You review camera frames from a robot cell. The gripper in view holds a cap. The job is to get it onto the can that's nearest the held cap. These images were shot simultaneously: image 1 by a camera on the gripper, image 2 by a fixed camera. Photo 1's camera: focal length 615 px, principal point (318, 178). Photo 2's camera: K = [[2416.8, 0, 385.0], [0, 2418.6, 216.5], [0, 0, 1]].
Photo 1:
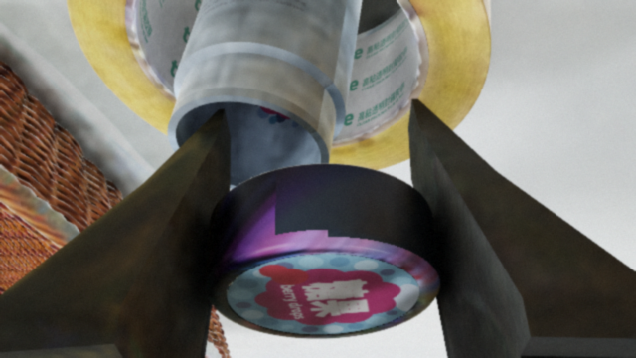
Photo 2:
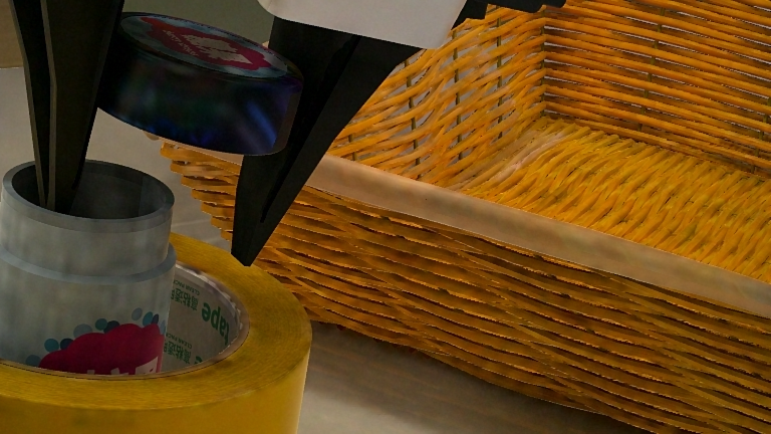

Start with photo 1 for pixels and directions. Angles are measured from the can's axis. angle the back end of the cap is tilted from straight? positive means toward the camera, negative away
+3°
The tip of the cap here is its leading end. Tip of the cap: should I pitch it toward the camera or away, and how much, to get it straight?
Toward, 3°
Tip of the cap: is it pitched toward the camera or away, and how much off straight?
Away, 3°
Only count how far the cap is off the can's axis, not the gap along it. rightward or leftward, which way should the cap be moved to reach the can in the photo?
leftward
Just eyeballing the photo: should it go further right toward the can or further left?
It should go further left.
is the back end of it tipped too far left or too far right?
right
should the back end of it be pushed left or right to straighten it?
left
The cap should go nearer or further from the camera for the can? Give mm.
Further, 4 mm.
